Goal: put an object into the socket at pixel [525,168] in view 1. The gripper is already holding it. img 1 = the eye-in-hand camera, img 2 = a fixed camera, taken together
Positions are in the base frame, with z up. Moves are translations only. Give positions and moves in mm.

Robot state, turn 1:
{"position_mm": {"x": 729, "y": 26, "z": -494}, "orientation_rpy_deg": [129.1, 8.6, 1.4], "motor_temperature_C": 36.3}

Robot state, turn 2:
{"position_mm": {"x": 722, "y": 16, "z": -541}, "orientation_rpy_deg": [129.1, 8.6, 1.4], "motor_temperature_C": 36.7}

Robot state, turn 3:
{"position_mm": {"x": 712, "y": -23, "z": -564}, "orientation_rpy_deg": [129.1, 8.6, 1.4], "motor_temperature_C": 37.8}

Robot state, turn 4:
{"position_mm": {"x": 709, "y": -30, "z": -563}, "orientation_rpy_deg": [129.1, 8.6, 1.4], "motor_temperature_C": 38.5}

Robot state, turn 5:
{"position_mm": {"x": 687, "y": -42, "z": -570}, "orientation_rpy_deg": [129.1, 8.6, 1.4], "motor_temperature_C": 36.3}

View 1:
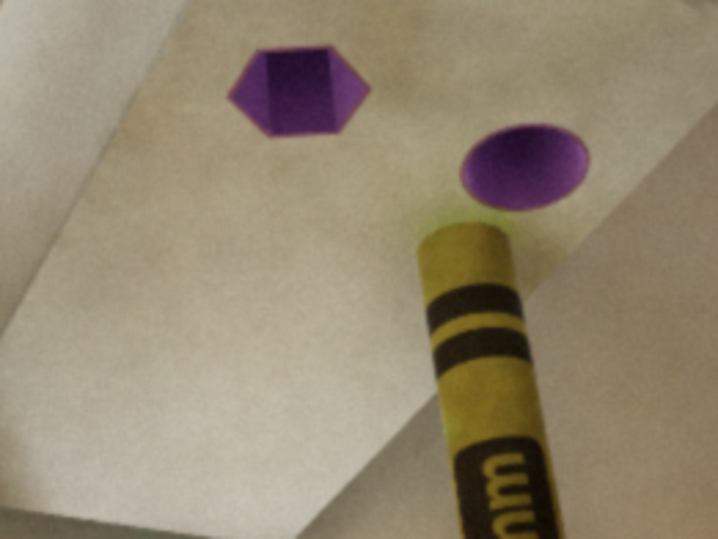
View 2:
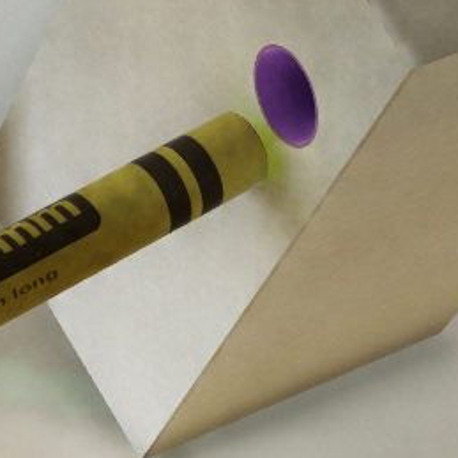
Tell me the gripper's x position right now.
687 mm
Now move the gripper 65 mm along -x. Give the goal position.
{"x": 622, "y": -42, "z": -570}
